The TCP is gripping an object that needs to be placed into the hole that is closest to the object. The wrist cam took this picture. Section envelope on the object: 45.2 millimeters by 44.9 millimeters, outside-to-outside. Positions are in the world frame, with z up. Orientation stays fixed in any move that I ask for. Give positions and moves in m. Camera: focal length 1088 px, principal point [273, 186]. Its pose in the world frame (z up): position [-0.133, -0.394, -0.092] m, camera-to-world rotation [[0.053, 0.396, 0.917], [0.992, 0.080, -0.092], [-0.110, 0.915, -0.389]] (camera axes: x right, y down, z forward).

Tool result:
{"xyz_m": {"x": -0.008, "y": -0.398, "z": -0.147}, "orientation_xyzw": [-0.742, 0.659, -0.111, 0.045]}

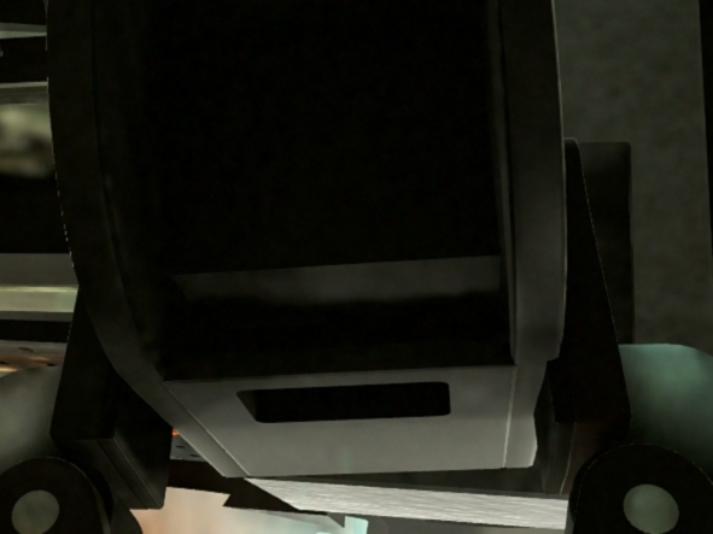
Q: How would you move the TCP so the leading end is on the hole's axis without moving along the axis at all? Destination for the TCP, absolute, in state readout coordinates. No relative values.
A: {"x": -0.011, "y": -0.383, "z": -0.163}
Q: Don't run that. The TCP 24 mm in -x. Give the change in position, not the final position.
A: {"x": -0.024, "y": 0.000, "z": 0.000}
